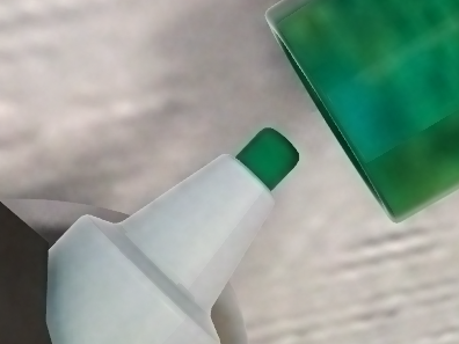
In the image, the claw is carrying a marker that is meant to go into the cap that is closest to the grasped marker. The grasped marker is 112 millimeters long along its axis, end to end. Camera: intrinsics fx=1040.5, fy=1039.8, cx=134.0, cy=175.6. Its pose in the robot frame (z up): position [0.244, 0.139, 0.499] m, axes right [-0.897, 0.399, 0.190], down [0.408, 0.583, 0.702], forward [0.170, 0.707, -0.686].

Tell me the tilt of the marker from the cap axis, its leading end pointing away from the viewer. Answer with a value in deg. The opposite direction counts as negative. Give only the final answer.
9
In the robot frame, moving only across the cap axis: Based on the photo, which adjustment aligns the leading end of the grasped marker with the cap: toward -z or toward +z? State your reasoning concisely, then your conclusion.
Move toward the bottom of the picture ≈ 0.3 mm, along [-0.13, 0.67, 0.73]
Move away from the viewer ≈ -2.5 mm, along [0.01, 0.74, -0.68]
z: 0.3 × 0.73 + -2.5 × -0.68 = 1.9 mm
=> +z
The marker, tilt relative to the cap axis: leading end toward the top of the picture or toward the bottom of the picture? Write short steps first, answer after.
Leading end at (285, 140)
10 mm back along its center line: (189, 241)
If it were straight, that would be at (167, 212)
The difference has a component of 35.6 px toward the bottom of the picture
At about 13.86 px/mm, that's 35.6 / 13.86 = 2.6 mm
Its tail end leans asin(2.6 / 10) = 15° that way, so its leading end points toward the top of the picture
=> Up
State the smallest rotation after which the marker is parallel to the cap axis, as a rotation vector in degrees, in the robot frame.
[-1, 17, -3]
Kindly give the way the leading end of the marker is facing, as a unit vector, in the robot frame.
[-0.91, -0.13, -0.39]
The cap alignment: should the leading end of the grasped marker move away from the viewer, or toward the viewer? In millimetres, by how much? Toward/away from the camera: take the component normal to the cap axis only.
Unclear from this view: probably between 6.0 mm toward and 5.0 mm away. A closer look or another angle would help.
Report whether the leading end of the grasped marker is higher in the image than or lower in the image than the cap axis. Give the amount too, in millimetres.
0.3 mm higher
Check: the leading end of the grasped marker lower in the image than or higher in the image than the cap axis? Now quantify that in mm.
0.3 mm higher
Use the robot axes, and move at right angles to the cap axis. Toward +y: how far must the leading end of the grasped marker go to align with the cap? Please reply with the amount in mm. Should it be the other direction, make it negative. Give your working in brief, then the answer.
Move toward the bottom of the picture ≈ 0.3 mm, along [-0.13, 0.67, 0.73]
Move away from the viewer ≈ -2.5 mm, along [0.01, 0.74, -0.68]
y: 0.3 × 0.67 + -2.5 × 0.74 = -1.6 mm
=> -1.6
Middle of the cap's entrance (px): (328, 119)
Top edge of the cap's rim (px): (274, 32)
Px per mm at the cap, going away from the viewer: 0.5
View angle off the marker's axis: 82°
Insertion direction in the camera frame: [0.84, -0.52, -0.15]
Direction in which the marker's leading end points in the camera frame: [0.69, -0.72, 0.02]
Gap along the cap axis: 3.2 mm
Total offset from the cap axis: 2.5 mm
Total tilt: 18°
